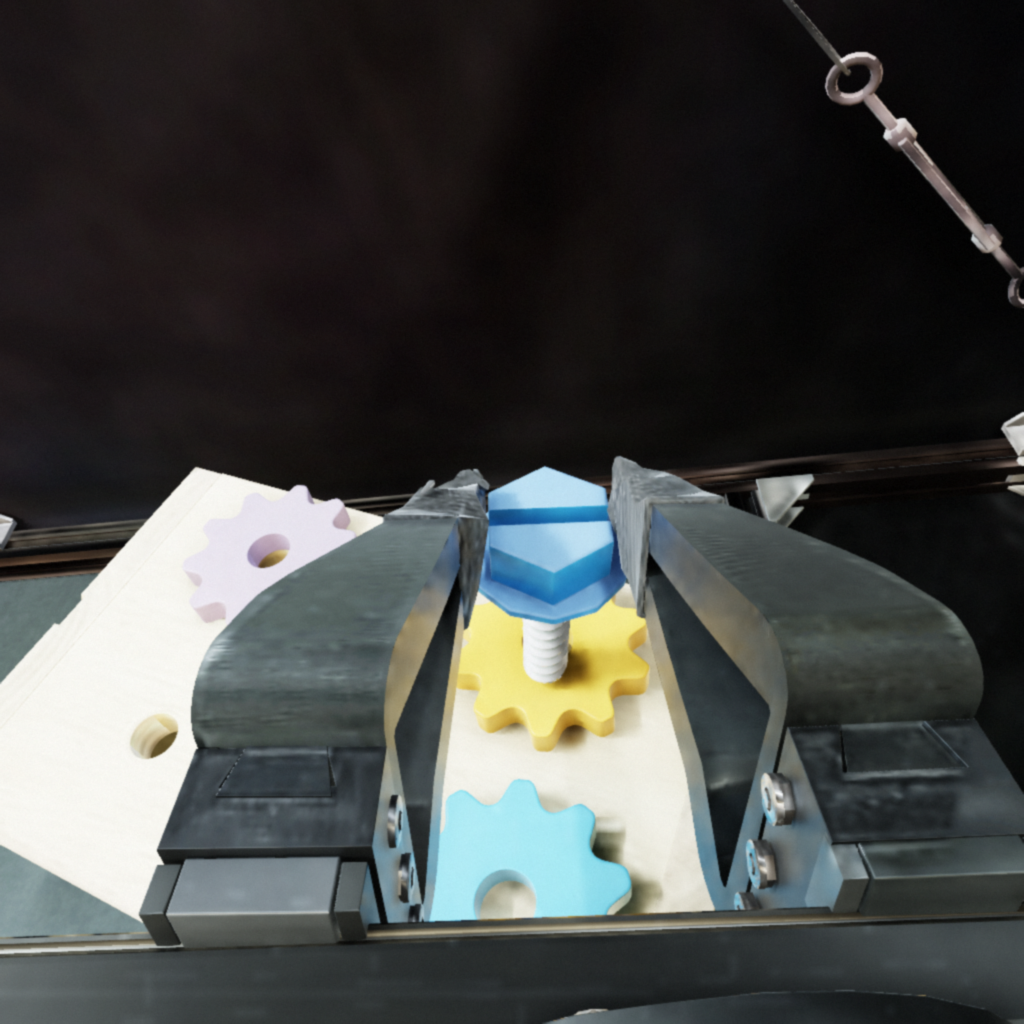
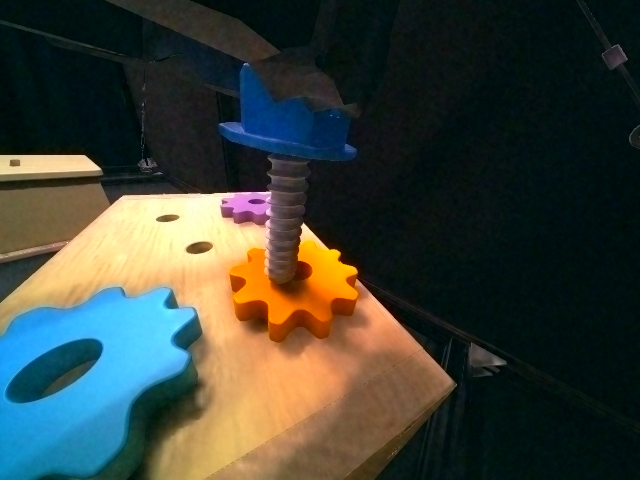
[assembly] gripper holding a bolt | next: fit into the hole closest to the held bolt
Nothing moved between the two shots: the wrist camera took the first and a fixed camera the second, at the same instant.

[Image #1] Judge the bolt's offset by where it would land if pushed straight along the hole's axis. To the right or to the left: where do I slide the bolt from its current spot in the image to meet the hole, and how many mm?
To the right, 1.5 mm

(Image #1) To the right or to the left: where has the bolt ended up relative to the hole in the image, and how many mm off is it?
To the left, 1.5 mm

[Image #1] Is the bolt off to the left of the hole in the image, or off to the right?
It's off to the left.

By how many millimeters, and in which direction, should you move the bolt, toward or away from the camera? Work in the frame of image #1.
7.9 mm away from the camera

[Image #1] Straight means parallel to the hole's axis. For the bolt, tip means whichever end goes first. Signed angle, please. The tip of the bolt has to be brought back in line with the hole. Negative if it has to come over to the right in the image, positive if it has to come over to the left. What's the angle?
-5.4°

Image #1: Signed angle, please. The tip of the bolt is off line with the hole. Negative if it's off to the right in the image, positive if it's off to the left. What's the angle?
5.4°

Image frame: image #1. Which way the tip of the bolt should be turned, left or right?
It should be turned to the right.
